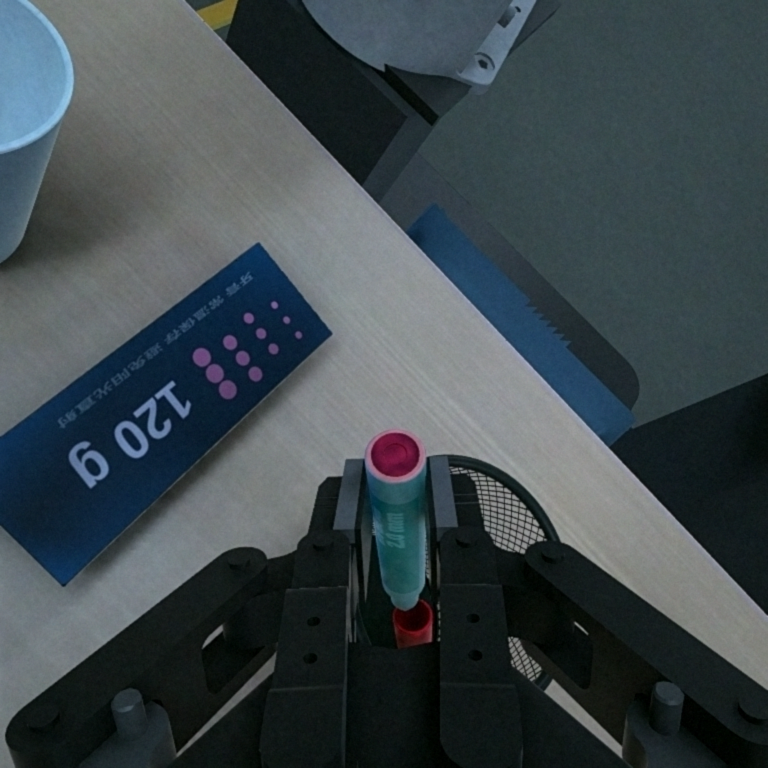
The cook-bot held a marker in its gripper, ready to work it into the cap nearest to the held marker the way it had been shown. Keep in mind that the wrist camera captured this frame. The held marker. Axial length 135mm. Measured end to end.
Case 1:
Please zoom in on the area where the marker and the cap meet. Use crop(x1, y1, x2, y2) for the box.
crop(350, 550, 450, 650)
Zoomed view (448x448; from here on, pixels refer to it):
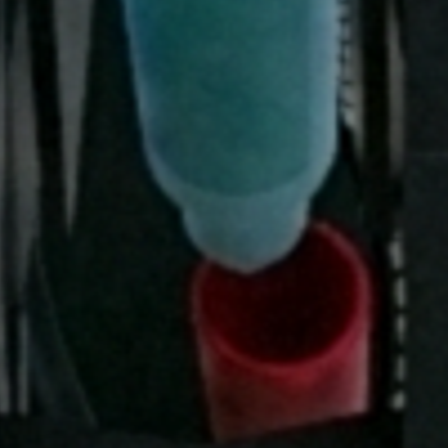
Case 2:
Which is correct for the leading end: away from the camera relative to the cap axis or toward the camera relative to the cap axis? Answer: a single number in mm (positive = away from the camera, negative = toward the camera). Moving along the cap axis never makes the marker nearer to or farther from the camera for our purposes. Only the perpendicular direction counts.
2
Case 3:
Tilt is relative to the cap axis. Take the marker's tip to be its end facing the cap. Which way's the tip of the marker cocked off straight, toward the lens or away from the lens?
Away
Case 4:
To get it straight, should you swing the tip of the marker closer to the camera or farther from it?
closer
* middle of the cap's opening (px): (280, 292)
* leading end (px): (248, 255)
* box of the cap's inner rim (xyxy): [206, 224, 355, 362]
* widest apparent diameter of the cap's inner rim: 148 px
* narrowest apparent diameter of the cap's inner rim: 136 px
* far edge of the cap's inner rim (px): (276, 224)
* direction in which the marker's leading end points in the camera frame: [0.04, 0.56, 0.83]
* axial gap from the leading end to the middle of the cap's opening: 3 mm
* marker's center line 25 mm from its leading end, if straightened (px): (237, 110)
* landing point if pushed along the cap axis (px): (249, 274)
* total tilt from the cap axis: 13°
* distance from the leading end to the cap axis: 3 mm
